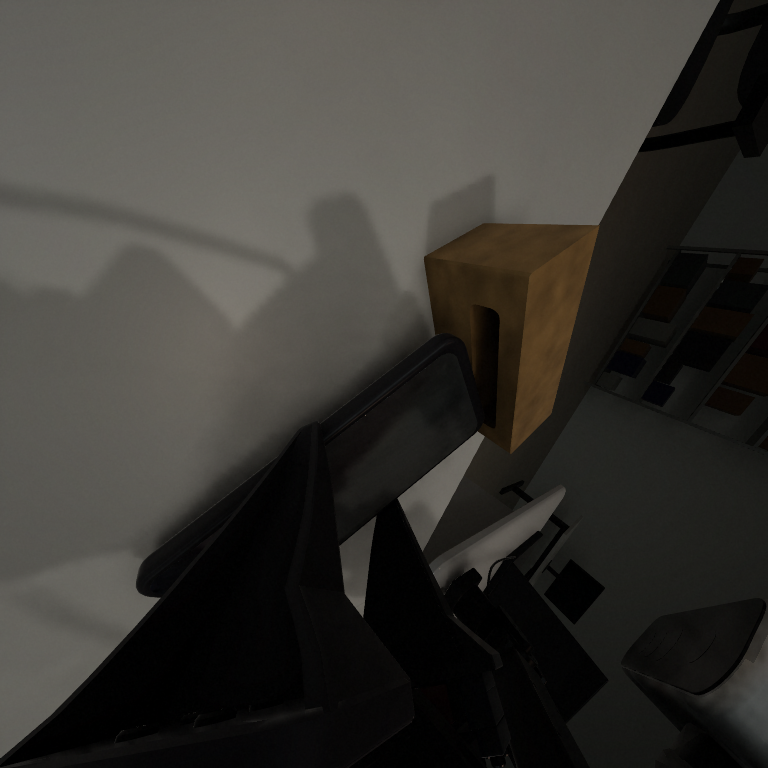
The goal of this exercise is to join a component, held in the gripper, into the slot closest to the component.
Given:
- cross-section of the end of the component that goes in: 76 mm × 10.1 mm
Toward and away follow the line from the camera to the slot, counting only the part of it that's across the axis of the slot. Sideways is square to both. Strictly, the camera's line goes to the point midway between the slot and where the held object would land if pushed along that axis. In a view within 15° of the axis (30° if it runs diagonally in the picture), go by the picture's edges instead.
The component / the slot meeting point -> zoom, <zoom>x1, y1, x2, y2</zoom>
<zoom>270, 210, 630, 570</zoom>
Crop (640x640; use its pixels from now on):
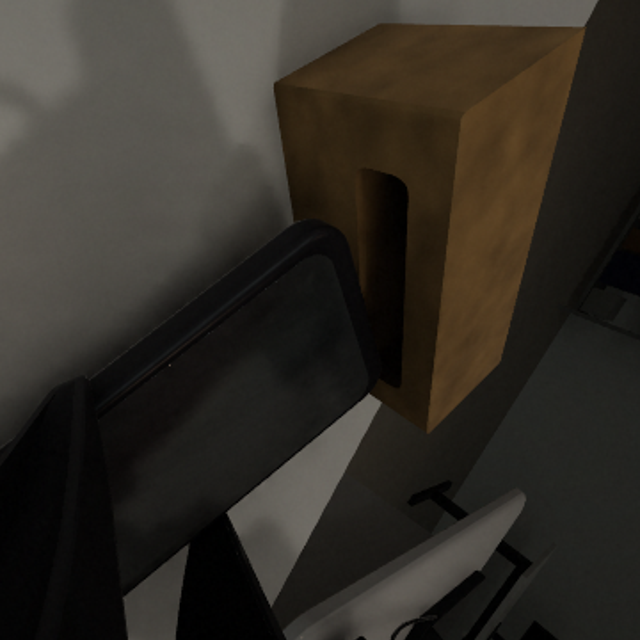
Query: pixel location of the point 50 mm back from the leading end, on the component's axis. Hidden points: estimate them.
[225, 411]
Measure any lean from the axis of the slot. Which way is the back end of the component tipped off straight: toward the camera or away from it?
The back end is tipped away from the camera.
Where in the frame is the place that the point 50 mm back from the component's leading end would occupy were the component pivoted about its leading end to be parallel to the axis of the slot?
[229, 409]
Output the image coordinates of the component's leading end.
[359, 304]
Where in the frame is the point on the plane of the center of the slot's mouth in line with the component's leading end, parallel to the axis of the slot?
[375, 291]
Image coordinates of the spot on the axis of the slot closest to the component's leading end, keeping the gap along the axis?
[365, 309]
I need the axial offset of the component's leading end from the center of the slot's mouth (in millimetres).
7 mm
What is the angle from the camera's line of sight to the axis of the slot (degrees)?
55°
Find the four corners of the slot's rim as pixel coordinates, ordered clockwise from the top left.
[354, 164], [409, 179], [400, 392], [363, 368]
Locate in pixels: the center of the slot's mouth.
[381, 296]
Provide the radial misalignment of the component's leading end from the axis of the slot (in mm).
2 mm
